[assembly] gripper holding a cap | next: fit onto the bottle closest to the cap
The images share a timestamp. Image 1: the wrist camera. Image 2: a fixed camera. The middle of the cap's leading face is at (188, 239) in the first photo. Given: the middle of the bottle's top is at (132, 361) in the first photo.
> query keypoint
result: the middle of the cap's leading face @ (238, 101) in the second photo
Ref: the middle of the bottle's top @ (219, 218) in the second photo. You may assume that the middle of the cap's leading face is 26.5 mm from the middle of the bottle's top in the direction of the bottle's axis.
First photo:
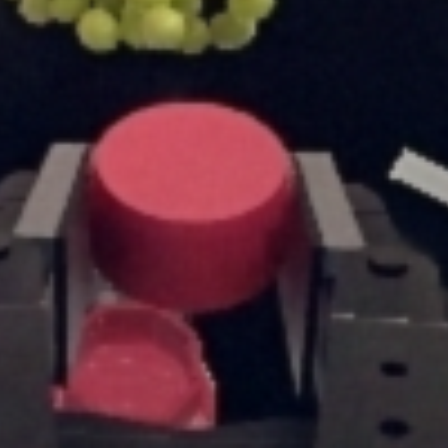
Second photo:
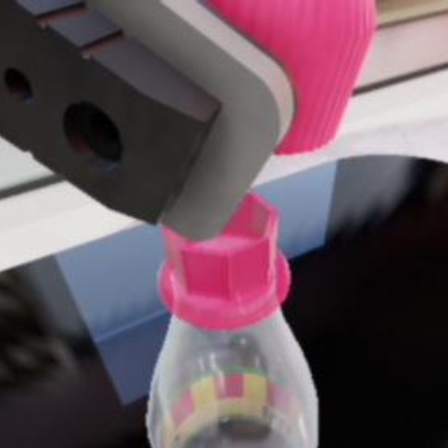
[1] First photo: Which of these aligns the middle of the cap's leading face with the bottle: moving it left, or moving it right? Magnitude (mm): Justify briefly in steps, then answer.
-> Leading end at (188, 239), bottle at (132, 361)
Gap along the axis ≈ 26.5 mm
Pushed straight on, it lands at (175, 326)
Its miss has a component of 38.6 px right
Scale that way ≈ 5.89 px/mm
Offset = 38.6 / 5.89 = 6.6 mm
So: Left, 6.6 mm
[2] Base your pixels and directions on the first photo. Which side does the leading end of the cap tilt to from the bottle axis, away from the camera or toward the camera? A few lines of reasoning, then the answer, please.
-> If it were straight, the cap would be seen about 35° from end-on
It's seen about 47° from end-on
Its tail end leans 47 - 35 = 12° away from the camera, so its leading end points toward the camera
So: Toward
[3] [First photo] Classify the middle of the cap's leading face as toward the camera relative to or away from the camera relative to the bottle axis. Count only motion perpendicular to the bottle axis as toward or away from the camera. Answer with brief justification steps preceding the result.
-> The first photo: leading end at (188, 239), bottle at (132, 361)
The second photo: leading end at (238, 101), bottle at (219, 218)
Let g be the gap along the axis, d the offset away from the first photo's camera, and s the offset to the right in the first photo
s ≈ 6.6 mm
In the first photo it looks 19.2 mm out along the axis: 0.47 g + 0.88 d - 0.04 s = 19.2
In the second photo it looks 16.4 mm out along the axis: 0.82 g - 0.26 d - 0.51 s = 16.4
Solving: g = 26.6 mm, d = 7.9 mm
So: Away
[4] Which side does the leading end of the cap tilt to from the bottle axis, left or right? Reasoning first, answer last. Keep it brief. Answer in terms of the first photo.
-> Leading end at (188, 239)
10 mm back along its center line: (190, 189)
If it were straight, that would be at (193, 199)
The difference has a component of 4.7 px left
At about 6.91 px/mm, that's 4.7 / 6.91 = 0.7 mm
Its tail end leans asin(0.7 / 10) = 4° that way, so its leading end points right
So: Right
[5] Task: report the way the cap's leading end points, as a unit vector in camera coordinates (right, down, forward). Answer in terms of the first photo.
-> [-0.02, 0.87, 0.50]
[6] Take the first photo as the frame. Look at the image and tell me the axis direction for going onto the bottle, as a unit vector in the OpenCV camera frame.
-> [-0.08, 0.75, 0.66]
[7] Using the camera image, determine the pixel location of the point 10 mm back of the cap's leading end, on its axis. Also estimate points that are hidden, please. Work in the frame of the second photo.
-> (252, 20)
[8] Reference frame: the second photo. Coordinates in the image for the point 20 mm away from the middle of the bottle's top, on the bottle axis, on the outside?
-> (213, 121)
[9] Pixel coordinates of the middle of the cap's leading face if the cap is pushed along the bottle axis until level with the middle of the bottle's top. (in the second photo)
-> (241, 244)
